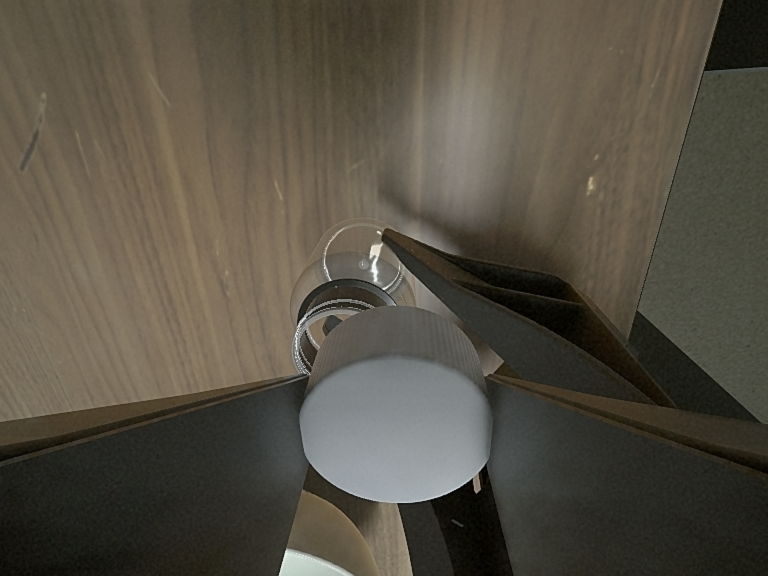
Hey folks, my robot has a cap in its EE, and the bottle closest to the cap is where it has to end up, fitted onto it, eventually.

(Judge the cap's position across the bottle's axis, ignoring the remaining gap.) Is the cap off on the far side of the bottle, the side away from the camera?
No
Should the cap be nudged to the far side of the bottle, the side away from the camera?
Yes
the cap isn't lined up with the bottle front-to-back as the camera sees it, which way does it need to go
back, away from the camera
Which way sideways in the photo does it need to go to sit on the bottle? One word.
left
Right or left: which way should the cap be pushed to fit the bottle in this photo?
It should be pushed to the left.
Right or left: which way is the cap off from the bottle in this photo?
It's off to the right.
